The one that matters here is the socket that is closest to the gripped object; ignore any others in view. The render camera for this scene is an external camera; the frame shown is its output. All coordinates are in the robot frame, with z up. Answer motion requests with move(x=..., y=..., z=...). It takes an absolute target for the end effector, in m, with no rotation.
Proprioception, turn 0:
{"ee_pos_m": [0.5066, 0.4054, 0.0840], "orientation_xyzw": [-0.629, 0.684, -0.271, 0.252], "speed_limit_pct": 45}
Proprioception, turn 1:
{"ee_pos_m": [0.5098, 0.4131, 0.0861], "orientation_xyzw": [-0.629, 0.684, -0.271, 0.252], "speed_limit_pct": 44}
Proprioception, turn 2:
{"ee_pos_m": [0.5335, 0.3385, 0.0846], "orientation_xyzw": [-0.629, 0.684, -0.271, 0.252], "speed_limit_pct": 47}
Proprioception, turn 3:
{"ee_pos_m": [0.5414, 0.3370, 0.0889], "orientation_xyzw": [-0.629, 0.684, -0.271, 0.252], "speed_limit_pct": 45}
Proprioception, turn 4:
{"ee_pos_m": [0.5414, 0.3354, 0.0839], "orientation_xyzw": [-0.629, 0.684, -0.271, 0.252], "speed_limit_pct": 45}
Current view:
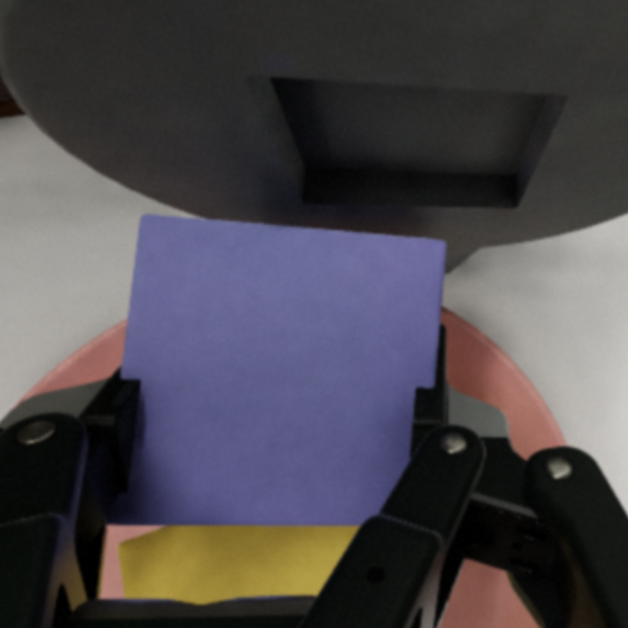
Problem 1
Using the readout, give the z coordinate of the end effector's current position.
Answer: 0.0839
